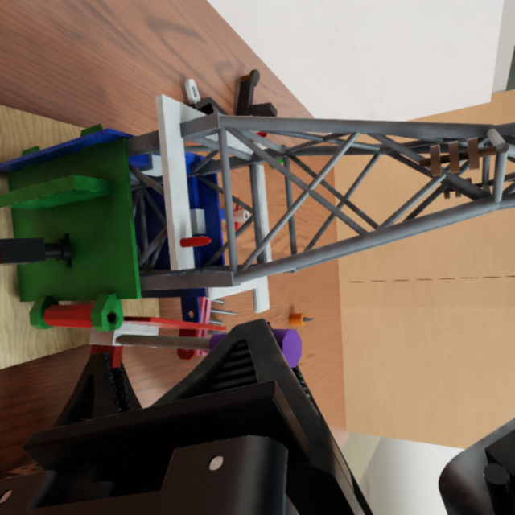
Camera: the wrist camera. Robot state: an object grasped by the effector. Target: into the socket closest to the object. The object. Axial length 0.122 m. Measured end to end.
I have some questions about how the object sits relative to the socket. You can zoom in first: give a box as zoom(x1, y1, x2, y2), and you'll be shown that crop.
zoom(60, 280, 170, 390)
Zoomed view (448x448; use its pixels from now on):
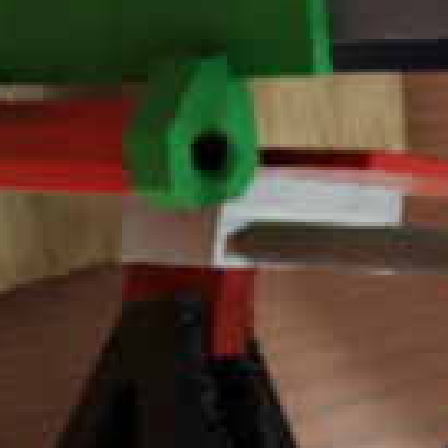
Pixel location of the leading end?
(232, 240)
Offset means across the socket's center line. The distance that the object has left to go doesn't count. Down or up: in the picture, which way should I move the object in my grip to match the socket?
up
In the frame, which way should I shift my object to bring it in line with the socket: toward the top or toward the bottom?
top
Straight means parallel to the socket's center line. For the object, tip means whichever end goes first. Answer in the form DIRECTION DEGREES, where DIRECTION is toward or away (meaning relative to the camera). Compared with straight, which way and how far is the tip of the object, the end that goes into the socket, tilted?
away 8
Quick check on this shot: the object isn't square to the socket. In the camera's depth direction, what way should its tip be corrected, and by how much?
Toward the camera, 8°
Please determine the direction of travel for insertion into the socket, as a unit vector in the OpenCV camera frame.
[-0.88, 0.07, 0.48]
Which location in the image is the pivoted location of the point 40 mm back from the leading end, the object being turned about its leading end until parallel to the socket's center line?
(443, 251)
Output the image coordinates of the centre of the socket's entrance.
(216, 150)
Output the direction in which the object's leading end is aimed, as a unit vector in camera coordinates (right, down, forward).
[-0.80, 0.10, 0.59]
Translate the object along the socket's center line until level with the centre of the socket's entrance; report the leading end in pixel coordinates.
(212, 239)
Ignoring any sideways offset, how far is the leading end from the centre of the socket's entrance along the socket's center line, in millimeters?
4.1 mm
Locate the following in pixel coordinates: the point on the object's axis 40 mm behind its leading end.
(411, 250)
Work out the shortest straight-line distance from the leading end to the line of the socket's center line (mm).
13.1 mm
